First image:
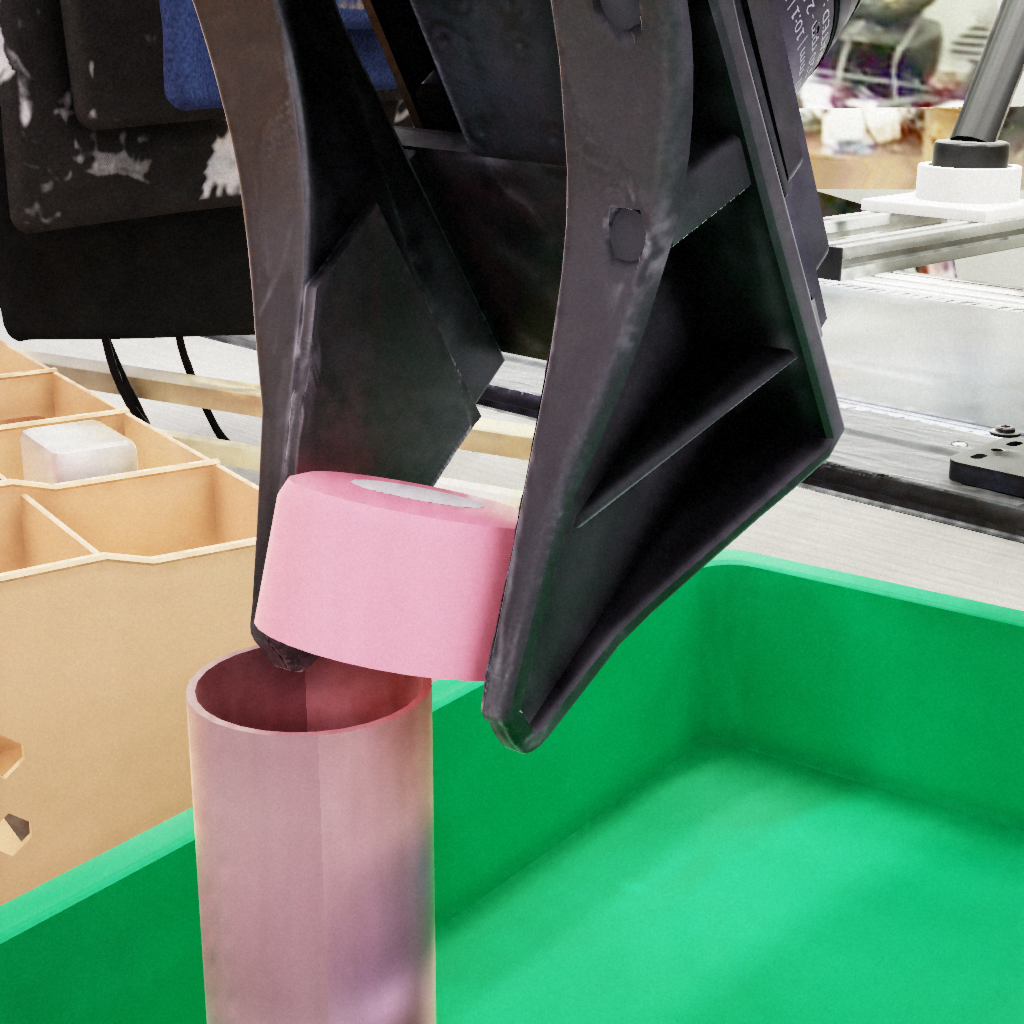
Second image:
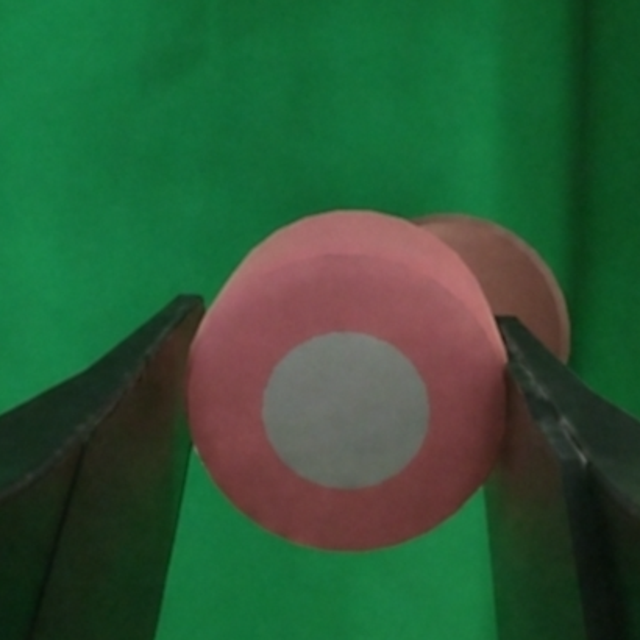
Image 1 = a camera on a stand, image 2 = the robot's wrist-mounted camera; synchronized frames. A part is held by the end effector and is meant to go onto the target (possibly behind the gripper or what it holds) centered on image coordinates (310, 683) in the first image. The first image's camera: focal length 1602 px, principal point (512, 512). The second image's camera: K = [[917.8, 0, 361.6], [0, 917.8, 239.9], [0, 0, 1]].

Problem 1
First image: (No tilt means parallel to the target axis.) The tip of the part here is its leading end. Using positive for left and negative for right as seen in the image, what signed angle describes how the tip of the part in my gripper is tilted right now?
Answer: 12°
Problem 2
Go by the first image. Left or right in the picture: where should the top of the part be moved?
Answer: Left
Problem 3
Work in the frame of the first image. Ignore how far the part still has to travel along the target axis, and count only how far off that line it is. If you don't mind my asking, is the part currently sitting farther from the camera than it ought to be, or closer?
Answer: closer
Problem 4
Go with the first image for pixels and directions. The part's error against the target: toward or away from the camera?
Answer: Toward
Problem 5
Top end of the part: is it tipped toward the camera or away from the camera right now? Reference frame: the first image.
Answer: away
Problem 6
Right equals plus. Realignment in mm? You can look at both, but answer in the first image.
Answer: -13.4 mm
